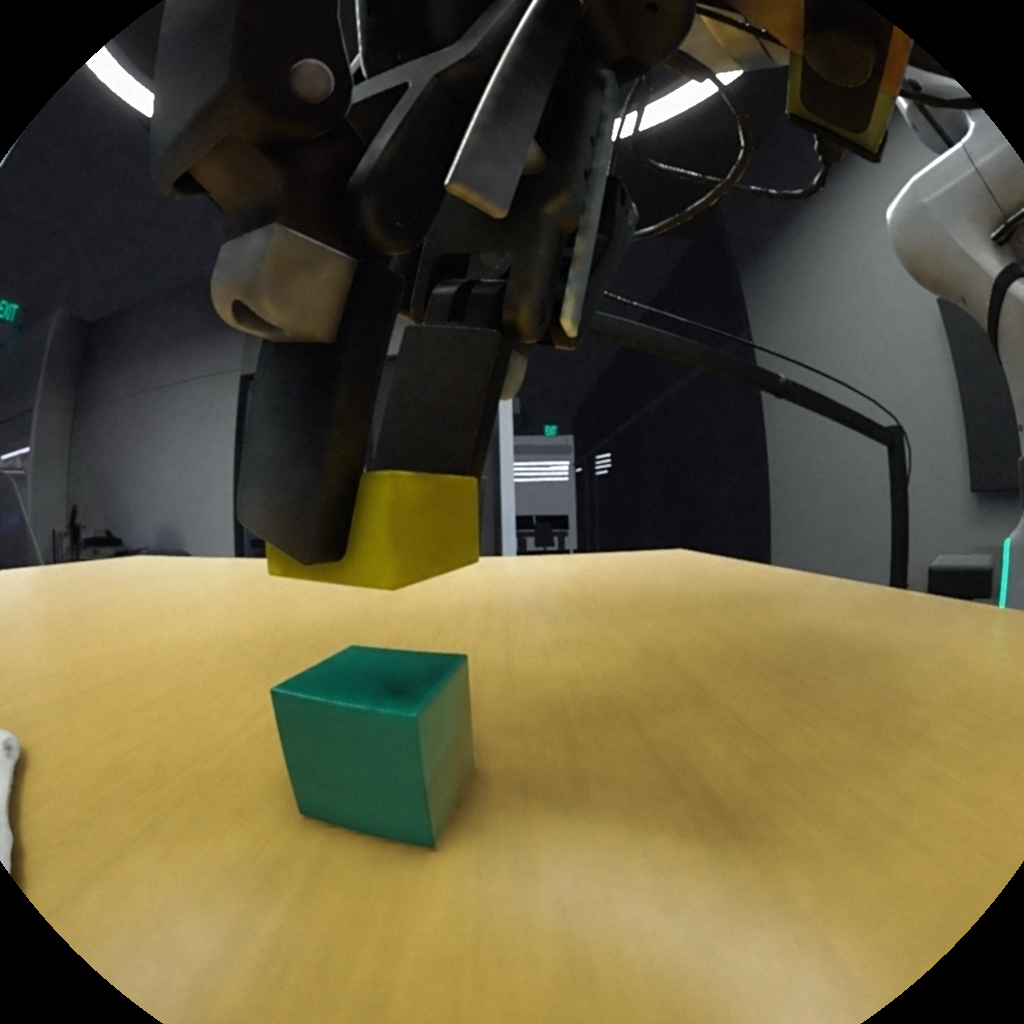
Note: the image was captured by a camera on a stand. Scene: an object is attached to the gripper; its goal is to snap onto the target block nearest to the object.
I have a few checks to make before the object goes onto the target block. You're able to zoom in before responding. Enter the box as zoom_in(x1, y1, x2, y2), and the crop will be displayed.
zoom_in(180, 390, 620, 830)
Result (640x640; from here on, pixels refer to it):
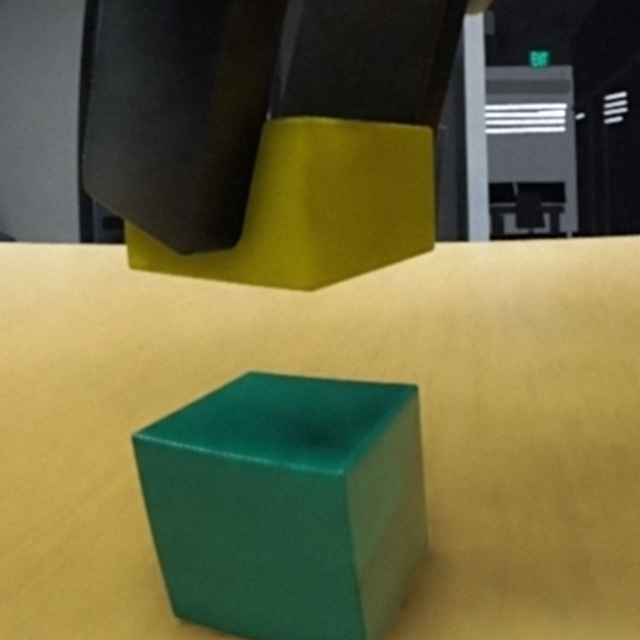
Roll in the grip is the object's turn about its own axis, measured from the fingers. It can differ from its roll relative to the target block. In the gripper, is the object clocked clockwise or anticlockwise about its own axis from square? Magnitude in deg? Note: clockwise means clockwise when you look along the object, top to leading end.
6° anticlockwise
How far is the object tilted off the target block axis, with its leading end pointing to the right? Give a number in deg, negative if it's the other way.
0
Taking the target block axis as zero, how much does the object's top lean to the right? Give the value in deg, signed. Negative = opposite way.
0
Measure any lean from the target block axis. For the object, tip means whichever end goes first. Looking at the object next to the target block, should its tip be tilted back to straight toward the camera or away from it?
Its tip should be tilted back toward the camera.
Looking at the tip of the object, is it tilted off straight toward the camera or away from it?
Away
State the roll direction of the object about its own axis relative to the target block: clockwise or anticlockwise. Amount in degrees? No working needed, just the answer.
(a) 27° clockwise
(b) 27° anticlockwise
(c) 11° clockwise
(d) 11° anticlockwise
c
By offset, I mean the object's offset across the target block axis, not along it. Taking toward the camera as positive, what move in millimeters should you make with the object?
-5.0 mm
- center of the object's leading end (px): (285, 262)
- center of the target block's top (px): (284, 409)
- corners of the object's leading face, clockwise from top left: (125, 270), (269, 243), (437, 251), (312, 294)
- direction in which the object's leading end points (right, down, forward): [0.02, 1.00, 0.03]
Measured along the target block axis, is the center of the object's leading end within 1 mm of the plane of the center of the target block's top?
no
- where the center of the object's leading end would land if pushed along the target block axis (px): (298, 423)
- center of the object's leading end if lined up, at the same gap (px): (272, 258)
